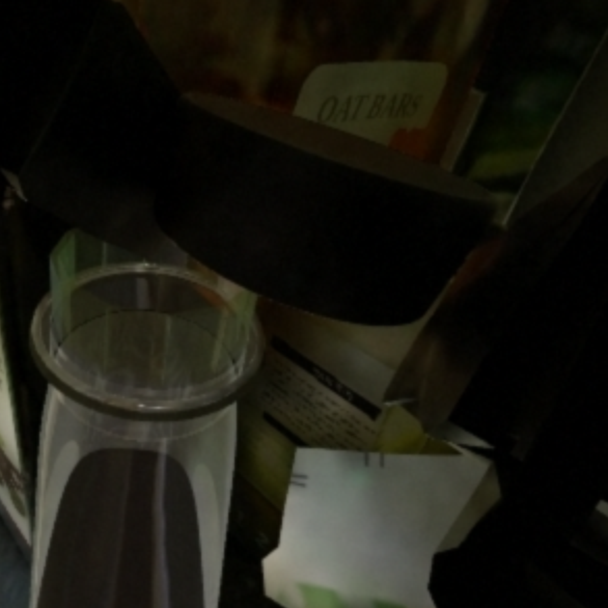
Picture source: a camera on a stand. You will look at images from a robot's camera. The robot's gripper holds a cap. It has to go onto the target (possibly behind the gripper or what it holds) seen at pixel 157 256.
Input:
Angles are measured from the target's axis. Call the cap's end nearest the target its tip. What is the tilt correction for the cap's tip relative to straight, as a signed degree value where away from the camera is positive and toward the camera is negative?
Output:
+7°
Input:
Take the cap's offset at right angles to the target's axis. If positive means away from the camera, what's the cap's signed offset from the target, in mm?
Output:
-4.2 mm
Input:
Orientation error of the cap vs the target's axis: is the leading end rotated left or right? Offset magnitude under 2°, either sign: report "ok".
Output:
Left
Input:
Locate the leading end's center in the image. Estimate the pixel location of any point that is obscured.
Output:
(284, 247)
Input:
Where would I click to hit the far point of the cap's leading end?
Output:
(276, 209)
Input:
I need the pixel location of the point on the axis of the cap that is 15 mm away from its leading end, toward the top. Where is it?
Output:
(330, 140)
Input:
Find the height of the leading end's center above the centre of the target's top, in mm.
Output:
7.3 mm
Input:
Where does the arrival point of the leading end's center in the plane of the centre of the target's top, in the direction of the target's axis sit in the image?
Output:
(272, 291)
